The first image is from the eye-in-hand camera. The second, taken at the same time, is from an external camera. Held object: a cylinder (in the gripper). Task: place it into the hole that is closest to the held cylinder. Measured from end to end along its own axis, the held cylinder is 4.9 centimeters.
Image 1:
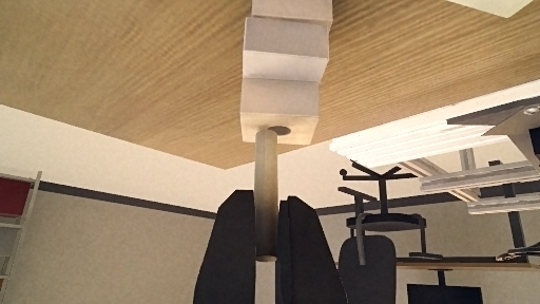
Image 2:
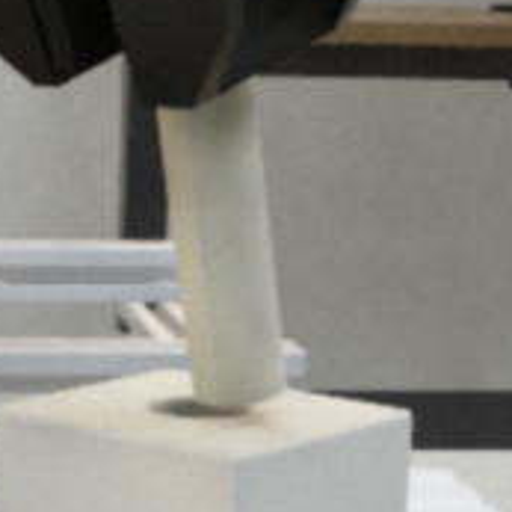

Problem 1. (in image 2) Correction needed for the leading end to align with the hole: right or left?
Left
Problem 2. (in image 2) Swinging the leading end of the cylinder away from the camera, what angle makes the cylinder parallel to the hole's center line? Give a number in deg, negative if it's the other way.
-9
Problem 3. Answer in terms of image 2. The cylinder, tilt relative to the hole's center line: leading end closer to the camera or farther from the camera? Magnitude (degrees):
Farther, 9°
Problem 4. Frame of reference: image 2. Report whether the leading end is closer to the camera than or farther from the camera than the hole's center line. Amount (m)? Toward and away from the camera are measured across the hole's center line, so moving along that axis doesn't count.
Closer, 0.003 m
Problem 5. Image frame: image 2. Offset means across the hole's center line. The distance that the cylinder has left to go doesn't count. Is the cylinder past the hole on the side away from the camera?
No
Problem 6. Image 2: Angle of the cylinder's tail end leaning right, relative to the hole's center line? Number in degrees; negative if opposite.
-9
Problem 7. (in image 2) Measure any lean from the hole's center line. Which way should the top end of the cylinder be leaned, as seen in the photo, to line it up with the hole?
Right
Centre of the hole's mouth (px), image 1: [278, 131]
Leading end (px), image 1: [266, 135]
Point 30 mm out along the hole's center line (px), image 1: [276, 204]
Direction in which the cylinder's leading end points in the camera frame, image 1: [0.00, -0.85, 0.53]
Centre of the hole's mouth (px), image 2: [198, 407]
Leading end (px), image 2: [239, 390]
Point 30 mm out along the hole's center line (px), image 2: [210, 88]
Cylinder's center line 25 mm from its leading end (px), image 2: [208, 129]
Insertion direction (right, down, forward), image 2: [-0.02, 0.97, 0.23]
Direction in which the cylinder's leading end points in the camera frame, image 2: [0.14, 0.92, 0.36]
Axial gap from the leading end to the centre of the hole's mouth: 0.002 m
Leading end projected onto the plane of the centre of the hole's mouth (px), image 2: [238, 415]
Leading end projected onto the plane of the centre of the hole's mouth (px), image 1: [266, 130]
